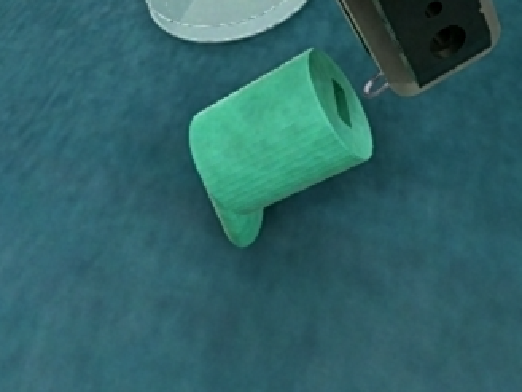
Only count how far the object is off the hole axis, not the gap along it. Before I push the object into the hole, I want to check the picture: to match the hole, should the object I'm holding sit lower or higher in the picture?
higher

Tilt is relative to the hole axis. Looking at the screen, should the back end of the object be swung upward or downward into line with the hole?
downward

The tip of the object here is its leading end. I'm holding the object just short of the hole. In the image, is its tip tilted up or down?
Down

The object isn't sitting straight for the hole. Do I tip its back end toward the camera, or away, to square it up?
Toward

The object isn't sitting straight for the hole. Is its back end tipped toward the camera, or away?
Away

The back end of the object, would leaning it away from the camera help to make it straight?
No

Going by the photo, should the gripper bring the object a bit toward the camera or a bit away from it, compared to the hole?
A bit away from the camera, 4.6 mm.
